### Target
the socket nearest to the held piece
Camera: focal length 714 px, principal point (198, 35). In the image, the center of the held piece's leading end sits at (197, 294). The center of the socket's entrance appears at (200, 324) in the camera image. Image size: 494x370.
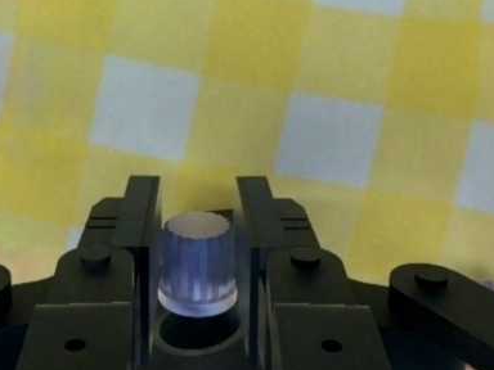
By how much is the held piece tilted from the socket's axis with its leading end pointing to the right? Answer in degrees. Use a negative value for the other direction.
-9
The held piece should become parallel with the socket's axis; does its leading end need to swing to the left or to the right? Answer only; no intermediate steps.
right
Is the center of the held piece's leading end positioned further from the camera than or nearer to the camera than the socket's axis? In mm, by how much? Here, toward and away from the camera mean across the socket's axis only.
0.4 mm further
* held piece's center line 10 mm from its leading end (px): (198, 251)
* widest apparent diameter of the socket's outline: 83 px
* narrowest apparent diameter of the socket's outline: 47 px
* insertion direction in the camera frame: [0.15, 0.97, 0.18]
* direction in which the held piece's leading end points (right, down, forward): [-0.01, 0.98, 0.18]
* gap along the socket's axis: 6.7 mm
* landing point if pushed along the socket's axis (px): (202, 322)
